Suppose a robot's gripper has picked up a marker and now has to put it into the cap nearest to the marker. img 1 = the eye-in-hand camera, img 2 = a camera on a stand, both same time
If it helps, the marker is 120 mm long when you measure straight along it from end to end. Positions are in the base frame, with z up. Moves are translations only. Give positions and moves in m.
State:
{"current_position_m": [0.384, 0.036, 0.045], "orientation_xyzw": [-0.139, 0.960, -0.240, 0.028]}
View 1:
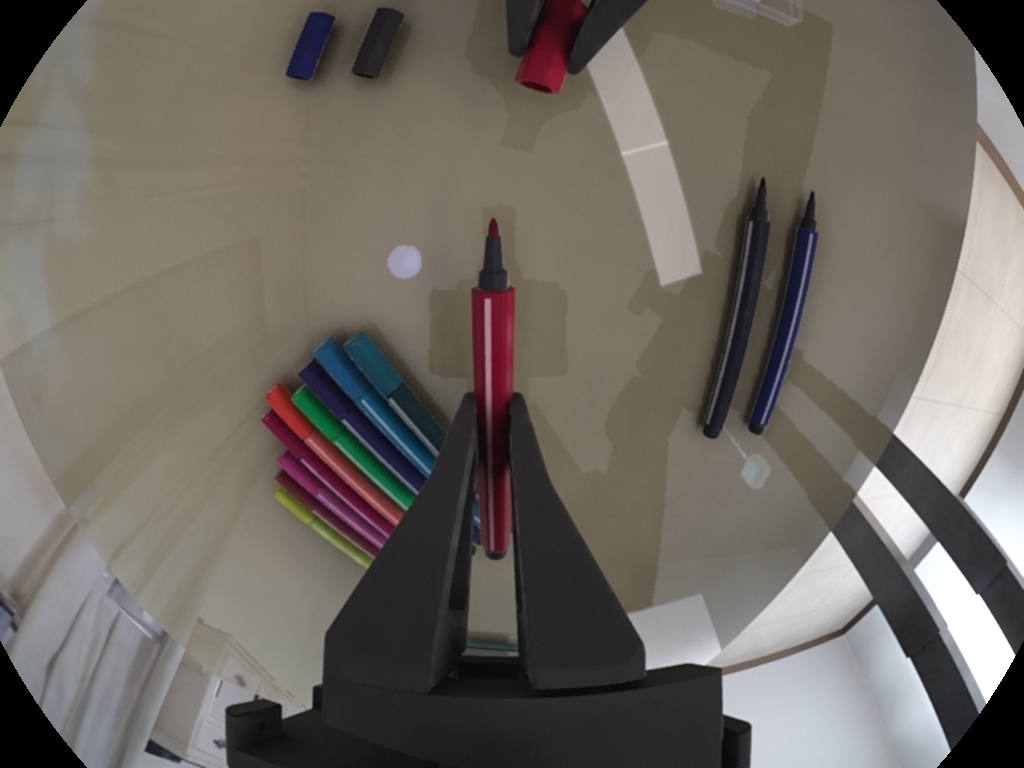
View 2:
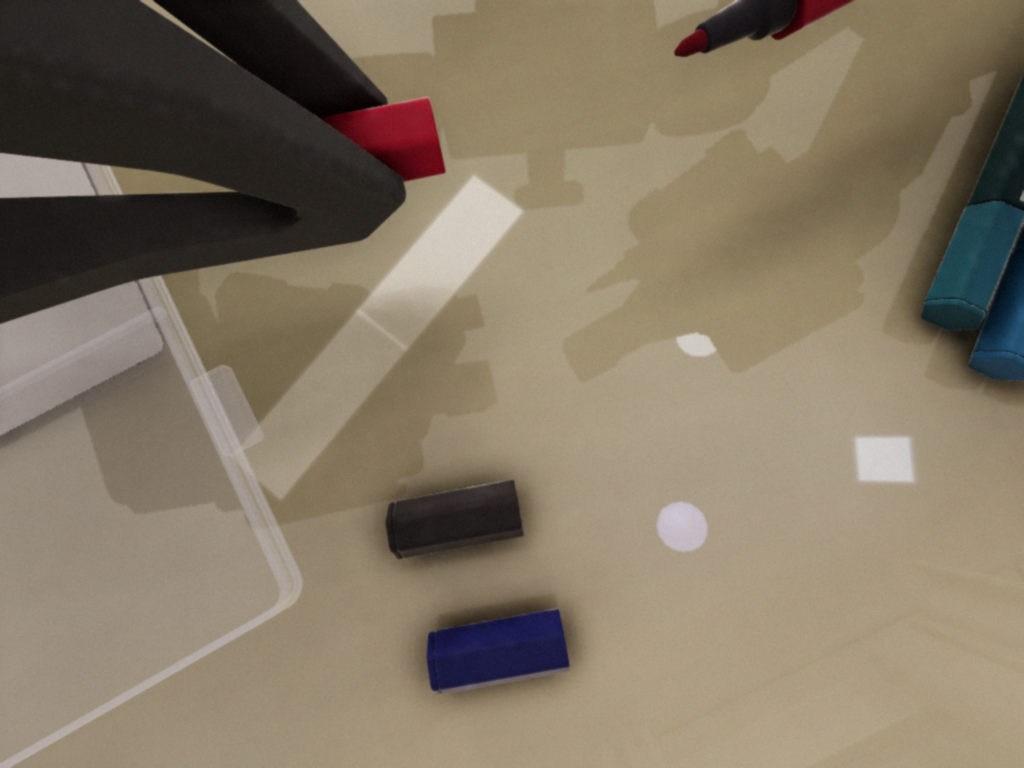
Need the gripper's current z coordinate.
0.045 m
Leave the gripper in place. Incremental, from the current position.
[0.000, 0.000, 0.000]
